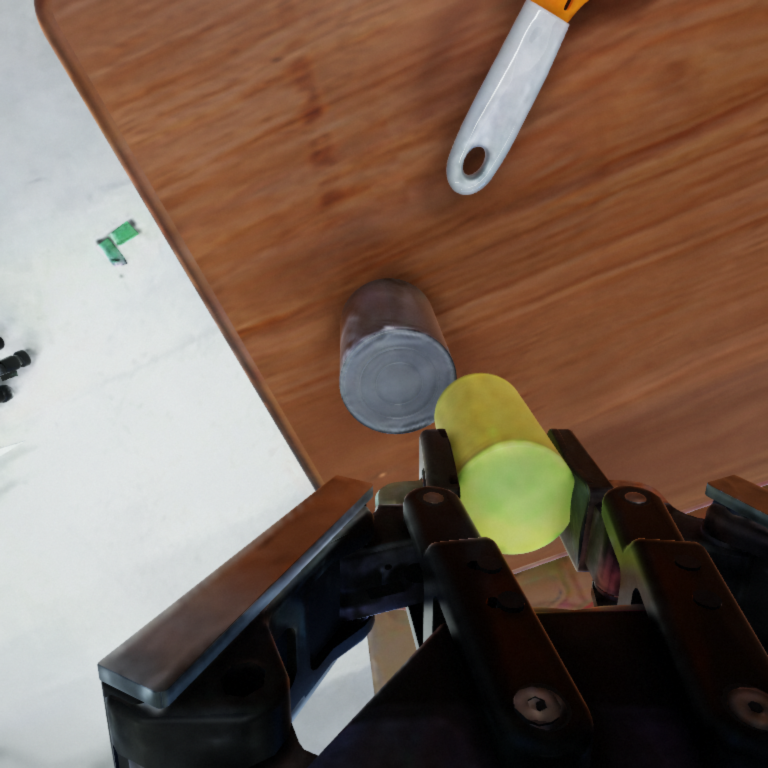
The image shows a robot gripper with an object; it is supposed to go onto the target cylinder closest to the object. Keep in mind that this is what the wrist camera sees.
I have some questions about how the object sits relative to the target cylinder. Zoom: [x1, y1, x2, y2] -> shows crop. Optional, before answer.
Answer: [320, 358, 730, 768]
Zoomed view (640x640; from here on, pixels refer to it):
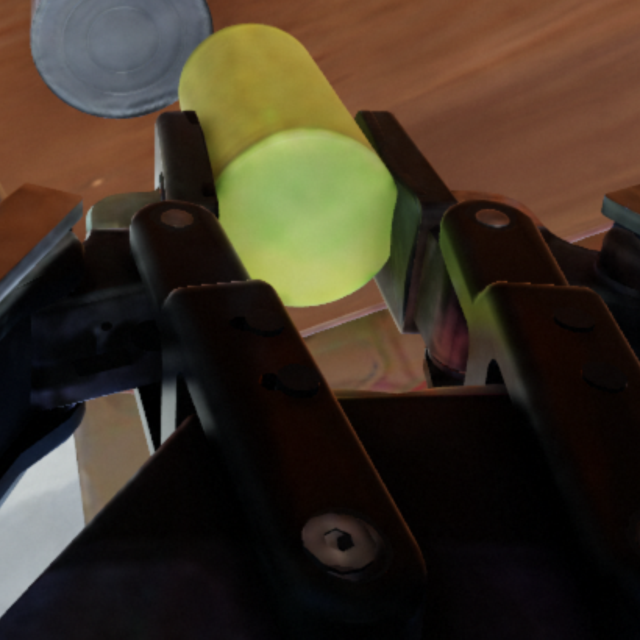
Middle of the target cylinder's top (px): (122, 41)
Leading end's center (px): (247, 88)
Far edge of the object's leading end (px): (264, 150)
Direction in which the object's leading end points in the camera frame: [0.01, -0.29, 0.96]
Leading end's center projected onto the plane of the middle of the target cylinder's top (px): (227, 38)
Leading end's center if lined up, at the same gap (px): (131, 91)
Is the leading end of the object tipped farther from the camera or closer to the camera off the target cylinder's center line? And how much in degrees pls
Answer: 10 degrees farther
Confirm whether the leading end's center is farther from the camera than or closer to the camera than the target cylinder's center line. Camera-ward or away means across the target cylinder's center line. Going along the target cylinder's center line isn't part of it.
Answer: Farther
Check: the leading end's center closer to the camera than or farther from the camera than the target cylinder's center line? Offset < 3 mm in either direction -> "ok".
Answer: Farther
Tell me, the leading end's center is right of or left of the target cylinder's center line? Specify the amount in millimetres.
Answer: 23.7 mm right
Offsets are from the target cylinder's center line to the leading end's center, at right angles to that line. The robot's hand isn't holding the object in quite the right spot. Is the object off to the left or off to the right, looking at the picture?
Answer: It's off to the right.
